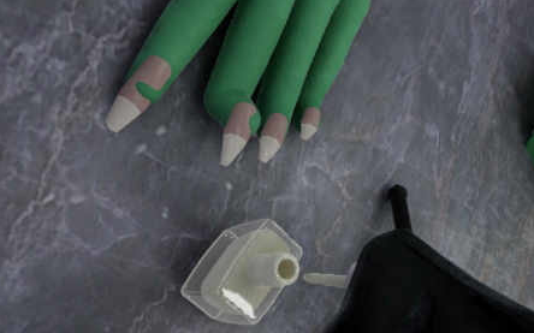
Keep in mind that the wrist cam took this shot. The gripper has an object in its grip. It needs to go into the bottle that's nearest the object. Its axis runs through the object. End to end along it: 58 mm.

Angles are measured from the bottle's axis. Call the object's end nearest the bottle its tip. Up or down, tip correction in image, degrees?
Down 6°

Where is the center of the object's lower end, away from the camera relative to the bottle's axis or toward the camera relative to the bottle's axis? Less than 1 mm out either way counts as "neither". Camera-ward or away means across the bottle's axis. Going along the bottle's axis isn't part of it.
away

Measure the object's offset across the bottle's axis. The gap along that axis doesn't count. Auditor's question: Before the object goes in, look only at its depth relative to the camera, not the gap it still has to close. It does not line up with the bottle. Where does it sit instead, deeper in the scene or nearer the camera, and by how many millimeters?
Deeper in the scene, 2.1 mm

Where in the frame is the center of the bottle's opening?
(286, 269)

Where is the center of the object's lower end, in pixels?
(306, 277)

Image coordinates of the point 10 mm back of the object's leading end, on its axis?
(326, 279)

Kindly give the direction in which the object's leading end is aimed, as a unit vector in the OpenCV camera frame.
[-0.67, -0.10, 0.73]

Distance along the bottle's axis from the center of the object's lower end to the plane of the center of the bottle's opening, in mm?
7.4 mm

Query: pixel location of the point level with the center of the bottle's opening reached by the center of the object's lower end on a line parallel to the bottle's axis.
(292, 277)

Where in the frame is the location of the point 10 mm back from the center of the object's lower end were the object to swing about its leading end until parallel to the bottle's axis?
(326, 276)
